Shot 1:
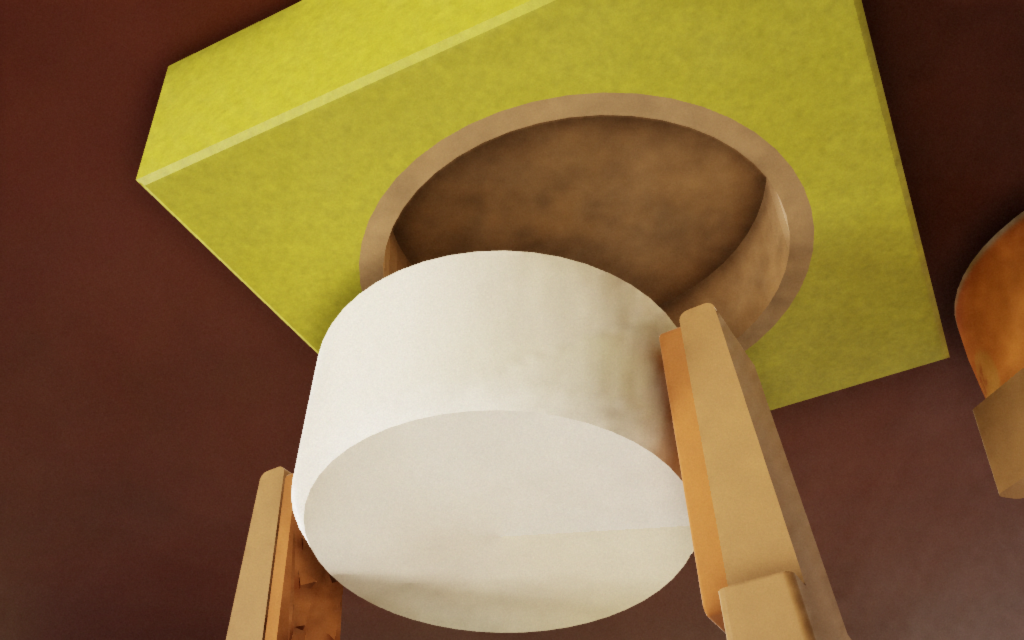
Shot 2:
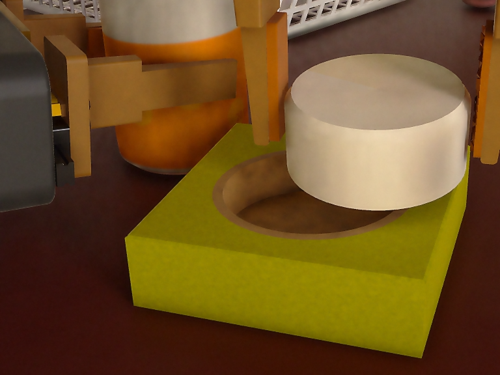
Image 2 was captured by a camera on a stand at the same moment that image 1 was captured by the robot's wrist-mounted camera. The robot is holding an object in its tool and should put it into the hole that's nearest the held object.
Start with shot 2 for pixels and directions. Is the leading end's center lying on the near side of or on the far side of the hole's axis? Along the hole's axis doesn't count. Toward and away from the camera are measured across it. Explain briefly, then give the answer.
Shot 2: leading end at x=375, y=161, hole at x=312, y=188
Shot 1: leading end at x=504, y=391, hole at x=586, y=276
Let g be the gap along the axis, d the offset away from shot 2's camera, and s the offset to the right in shot 2
s ≈ 18.2 mm
In shot 2 it looks 7.8 mm out along the axis: 0.89 g + 0.45 d - 0.02 s = 7.8
In shot 1 it looks -13.1 mm across the axis (right is positive): 0.53 d - 0.85 s = -13.1
Solving: g = 6.9 mm, d = 4.5 mm
So: Far side
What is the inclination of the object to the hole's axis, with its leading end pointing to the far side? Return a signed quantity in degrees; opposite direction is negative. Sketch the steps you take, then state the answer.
If it were straight, the object would be seen about 65° from end-on
It's seen about 59° from end-on
Its back end leans 65 - 59 = 6° to the near side, so its leading end points to the far side
So: +6
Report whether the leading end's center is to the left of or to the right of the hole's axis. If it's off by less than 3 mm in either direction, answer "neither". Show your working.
Leading end at x=375, y=161, hole at x=312, y=188
Gap along the axis ≈ 7.0 mm
Pushed straight in, it lands at x=374, y=182
Its miss has a component of 62.2 px right
Scale that way ≈ 3.42 px/mm
Offset = 62.2 / 3.42 = 18.2 mm
So: Right
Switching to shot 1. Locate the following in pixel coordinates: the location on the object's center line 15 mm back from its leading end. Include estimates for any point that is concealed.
x=502, y=481
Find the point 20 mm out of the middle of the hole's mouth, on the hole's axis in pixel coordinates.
x=602, y=400
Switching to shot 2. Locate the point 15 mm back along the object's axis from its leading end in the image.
x=376, y=115
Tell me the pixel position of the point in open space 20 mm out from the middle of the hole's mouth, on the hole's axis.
x=311, y=125
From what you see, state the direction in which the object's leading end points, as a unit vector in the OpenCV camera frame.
[0.06, 0.84, 0.53]
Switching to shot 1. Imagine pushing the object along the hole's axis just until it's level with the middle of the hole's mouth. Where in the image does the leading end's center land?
x=502, y=351
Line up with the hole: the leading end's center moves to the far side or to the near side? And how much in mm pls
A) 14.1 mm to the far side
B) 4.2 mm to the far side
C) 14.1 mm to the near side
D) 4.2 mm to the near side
C
